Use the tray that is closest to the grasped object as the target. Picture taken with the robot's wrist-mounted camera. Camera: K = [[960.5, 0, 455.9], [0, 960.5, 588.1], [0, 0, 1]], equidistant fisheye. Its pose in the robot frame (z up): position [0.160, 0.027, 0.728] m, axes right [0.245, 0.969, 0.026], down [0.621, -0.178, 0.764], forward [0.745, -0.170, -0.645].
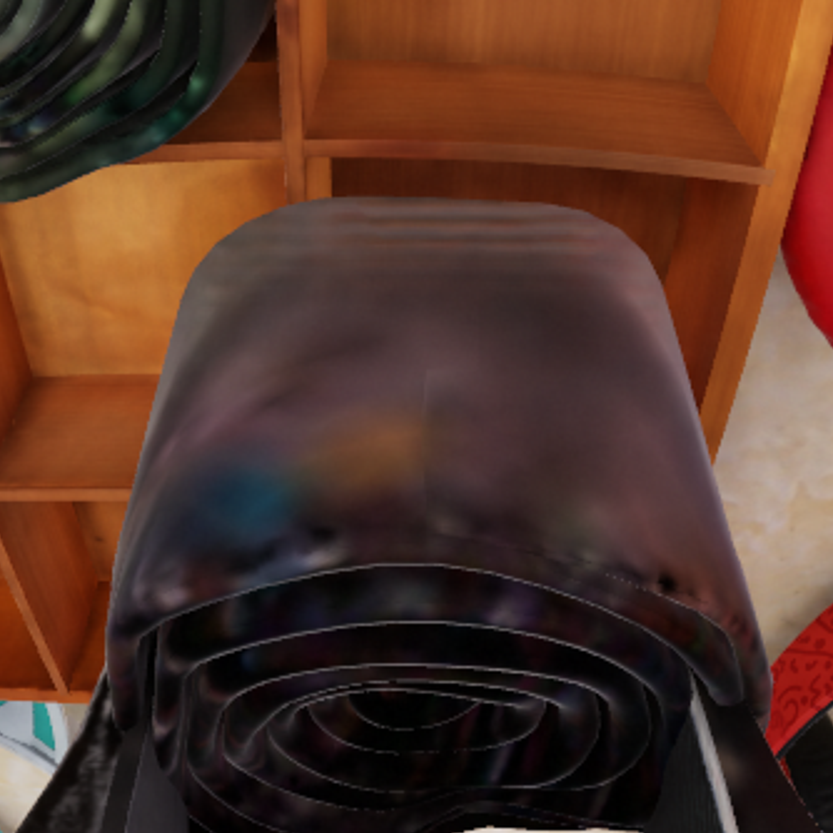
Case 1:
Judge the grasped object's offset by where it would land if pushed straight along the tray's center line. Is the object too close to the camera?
Yes.
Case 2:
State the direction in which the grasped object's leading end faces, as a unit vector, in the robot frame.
[-0.09, 0.02, -1.00]
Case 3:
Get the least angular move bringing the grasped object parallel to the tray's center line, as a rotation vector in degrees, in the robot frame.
[-1, -5, 0]
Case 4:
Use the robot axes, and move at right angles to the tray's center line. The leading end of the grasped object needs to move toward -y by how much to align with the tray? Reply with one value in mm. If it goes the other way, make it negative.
-16.7
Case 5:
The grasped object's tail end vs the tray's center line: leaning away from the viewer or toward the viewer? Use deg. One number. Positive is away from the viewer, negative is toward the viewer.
5
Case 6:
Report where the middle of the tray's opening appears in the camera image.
(518, 348)
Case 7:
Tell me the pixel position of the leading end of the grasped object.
(420, 397)
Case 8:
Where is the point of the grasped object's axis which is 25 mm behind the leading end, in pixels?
(421, 508)
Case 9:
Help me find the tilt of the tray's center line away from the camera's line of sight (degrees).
36°
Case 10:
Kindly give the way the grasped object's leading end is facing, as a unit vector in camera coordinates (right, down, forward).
[-0.03, -0.82, 0.57]
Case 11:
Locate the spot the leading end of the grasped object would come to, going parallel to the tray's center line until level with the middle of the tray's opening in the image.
(420, 316)
